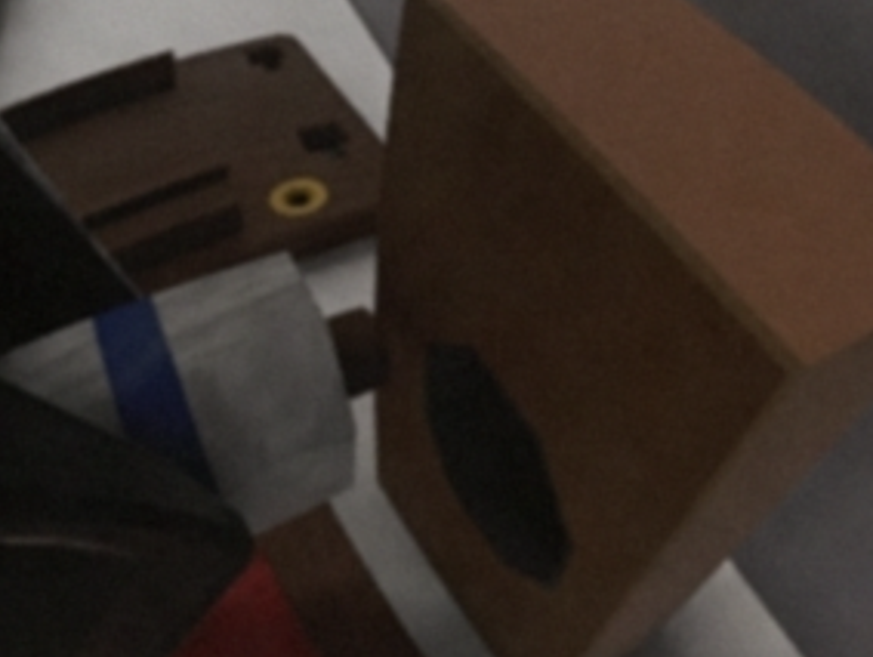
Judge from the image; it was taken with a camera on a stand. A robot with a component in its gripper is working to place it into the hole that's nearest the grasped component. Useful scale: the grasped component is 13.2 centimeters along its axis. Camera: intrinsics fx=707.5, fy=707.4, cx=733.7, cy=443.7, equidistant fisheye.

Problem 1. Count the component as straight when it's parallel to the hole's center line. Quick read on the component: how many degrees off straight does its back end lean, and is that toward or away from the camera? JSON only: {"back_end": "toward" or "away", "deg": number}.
{"back_end": "toward", "deg": 4}
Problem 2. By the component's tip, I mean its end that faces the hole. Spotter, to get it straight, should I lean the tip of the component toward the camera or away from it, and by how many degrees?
Toward the camera, 4°
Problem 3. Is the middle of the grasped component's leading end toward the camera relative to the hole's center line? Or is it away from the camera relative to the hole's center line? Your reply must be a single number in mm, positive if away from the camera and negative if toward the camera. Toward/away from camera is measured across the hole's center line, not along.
1.5
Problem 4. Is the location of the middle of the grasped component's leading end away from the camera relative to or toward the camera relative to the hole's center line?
away
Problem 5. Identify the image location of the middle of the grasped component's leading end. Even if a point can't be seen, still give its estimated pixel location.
[373, 346]
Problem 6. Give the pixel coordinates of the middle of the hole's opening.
[487, 468]
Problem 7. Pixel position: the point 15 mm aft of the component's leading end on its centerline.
[245, 394]
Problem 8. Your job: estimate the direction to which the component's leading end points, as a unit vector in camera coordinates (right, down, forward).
[0.62, -0.37, 0.69]
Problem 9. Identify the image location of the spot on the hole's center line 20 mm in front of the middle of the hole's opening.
[328, 552]
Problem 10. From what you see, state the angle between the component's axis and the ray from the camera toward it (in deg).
70 deg
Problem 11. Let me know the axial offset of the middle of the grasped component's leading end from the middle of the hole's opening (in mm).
6.3 mm
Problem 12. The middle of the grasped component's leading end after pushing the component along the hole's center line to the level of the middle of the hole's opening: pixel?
[423, 326]
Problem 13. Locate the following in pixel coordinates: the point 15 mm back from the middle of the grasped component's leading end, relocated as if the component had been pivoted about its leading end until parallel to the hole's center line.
[246, 400]
